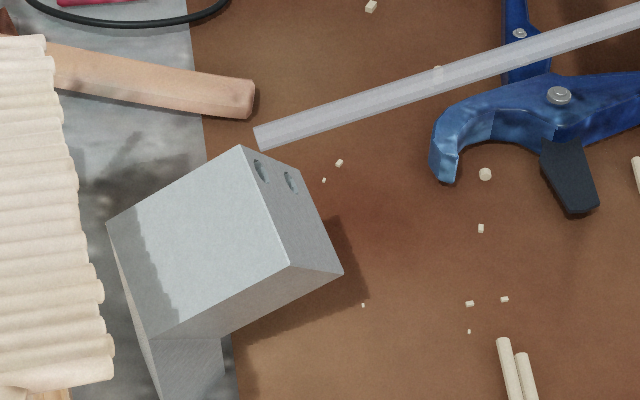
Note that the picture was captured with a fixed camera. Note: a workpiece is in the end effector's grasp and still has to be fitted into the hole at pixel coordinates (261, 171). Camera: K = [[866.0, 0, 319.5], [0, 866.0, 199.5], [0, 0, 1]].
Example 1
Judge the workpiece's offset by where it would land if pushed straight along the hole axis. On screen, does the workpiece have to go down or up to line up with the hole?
Down
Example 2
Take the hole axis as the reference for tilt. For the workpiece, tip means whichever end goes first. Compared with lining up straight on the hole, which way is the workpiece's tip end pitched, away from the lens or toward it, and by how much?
Toward the lens, 16°
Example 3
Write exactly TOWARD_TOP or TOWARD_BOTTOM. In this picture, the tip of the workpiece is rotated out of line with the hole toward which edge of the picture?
TOWARD_TOP
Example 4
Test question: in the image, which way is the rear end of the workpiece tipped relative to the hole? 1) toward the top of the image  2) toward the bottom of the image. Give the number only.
2
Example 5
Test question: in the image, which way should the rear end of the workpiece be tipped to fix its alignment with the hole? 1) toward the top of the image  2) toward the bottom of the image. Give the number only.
1
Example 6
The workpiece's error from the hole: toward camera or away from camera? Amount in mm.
Away from camera, 6.5 mm.
